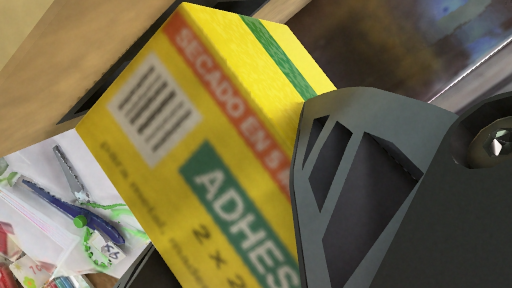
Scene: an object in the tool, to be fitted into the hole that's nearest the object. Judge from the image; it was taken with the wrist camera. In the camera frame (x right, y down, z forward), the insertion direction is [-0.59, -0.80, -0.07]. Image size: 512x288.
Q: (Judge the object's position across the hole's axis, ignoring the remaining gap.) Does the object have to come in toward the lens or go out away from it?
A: out
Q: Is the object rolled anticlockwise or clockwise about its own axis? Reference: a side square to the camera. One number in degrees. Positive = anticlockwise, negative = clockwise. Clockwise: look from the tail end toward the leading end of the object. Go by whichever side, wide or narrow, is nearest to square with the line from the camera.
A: 27
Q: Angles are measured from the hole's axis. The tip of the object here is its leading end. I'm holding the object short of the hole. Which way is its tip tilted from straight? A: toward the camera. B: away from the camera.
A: B
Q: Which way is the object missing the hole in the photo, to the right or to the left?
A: It's missing it to the left.
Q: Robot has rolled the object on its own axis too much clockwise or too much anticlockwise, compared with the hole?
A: clockwise
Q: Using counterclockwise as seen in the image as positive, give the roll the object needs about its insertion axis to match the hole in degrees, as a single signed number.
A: 2
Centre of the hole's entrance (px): (182, 49)
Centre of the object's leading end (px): (192, 67)
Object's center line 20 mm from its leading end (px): (237, 125)
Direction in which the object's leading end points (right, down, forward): [-0.60, -0.79, 0.13]
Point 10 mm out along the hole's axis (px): (203, 78)
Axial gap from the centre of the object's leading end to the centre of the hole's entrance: 7 mm
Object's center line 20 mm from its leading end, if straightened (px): (236, 126)
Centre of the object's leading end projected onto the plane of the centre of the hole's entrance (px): (177, 46)
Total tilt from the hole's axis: 11°
